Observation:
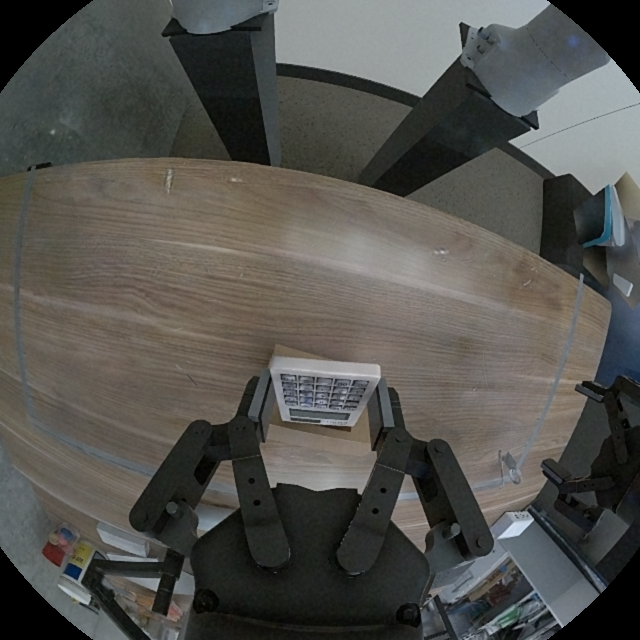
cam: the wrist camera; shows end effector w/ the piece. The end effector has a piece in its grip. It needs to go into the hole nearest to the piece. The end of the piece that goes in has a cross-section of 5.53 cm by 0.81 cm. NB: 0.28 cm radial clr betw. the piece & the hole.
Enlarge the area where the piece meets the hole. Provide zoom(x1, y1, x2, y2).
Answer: zoom(250, 290, 450, 490)
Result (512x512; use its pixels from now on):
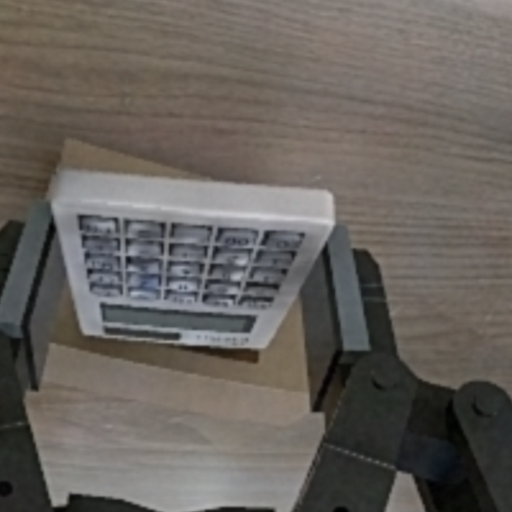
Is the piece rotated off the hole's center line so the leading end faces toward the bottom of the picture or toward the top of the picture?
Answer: up
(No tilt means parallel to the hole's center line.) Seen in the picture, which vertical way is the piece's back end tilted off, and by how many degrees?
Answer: Down, 7.3°
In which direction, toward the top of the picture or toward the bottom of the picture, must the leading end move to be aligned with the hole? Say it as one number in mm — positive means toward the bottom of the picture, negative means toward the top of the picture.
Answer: -10.3
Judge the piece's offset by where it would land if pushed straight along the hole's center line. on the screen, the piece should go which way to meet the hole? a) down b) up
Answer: b
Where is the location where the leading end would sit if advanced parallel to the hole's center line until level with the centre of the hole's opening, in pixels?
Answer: [155, 355]
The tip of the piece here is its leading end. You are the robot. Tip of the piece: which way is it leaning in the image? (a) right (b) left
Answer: a
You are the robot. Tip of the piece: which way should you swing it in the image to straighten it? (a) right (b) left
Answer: b
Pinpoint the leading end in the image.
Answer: [174, 332]
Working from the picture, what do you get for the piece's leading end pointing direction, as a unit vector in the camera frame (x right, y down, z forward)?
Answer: [-0.05, 0.62, 0.79]
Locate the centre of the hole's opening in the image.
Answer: [175, 329]
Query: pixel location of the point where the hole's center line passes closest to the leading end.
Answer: [196, 304]
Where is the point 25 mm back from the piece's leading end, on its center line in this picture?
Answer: [178, 305]
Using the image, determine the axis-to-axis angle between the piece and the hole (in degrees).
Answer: 17.3
